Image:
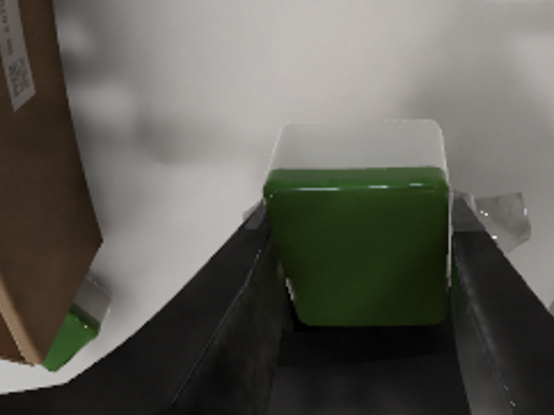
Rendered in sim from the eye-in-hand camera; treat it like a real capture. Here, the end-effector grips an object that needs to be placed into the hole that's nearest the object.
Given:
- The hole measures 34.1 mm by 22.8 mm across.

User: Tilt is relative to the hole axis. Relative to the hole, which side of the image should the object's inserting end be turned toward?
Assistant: Left

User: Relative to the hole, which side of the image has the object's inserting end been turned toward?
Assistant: Right

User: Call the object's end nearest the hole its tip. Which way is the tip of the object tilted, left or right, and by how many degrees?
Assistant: Right, 2.4 degrees

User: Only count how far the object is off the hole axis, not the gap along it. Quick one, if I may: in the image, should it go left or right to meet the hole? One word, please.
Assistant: left

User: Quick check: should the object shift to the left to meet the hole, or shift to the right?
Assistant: It should shift to the left.

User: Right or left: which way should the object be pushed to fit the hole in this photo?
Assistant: It should be pushed to the left.

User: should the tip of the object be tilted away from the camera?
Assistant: no

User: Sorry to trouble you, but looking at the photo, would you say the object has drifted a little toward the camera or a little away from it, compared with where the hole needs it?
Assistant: toward

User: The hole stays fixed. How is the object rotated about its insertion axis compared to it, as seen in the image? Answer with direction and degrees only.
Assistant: clockwise 7.7 degrees

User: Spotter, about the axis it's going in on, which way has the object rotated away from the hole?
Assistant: Clockwise

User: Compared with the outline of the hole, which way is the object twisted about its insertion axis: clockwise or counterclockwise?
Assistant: It's twisted clockwise.
